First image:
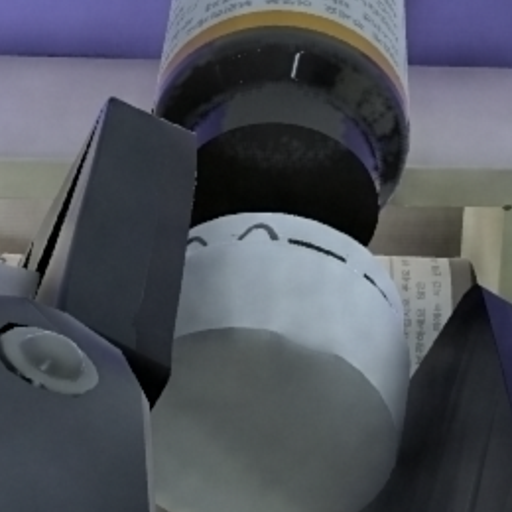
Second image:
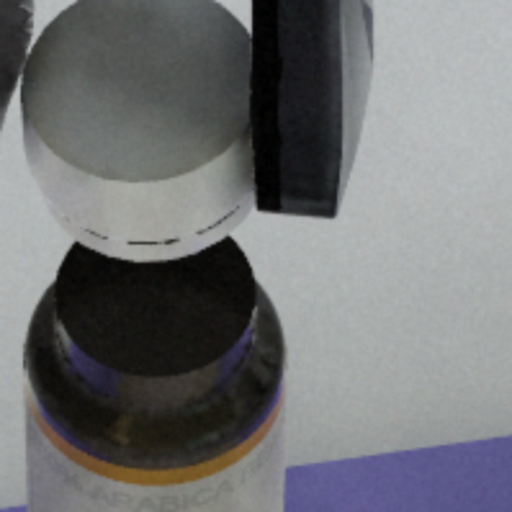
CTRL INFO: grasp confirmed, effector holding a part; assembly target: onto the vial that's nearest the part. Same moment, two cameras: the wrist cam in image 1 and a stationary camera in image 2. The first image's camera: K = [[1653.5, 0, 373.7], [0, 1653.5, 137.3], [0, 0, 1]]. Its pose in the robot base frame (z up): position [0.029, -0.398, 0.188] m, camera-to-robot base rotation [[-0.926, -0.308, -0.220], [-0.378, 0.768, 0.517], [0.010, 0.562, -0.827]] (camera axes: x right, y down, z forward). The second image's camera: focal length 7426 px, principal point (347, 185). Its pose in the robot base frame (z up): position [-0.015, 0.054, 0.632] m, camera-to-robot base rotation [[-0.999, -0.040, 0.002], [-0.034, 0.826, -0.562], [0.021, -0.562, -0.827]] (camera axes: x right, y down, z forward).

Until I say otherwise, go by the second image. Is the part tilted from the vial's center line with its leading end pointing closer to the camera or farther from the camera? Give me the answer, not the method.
Farther
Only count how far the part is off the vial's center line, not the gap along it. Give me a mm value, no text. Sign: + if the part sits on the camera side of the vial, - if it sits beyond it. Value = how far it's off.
-2.3
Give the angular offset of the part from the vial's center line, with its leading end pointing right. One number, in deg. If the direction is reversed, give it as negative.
4
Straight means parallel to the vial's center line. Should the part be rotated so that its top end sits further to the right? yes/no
yes
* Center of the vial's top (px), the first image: (275, 209)
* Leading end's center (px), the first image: (273, 316)
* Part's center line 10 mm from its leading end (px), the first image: (257, 405)
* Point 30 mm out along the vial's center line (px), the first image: (259, 456)
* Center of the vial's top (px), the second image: (155, 291)
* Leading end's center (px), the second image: (152, 163)
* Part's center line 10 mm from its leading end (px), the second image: (144, 102)
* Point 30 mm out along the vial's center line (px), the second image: (155, 101)
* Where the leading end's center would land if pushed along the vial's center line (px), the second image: (152, 270)
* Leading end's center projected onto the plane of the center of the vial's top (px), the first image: (280, 188)
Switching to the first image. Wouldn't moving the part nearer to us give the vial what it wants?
No
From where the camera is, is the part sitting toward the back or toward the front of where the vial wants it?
front
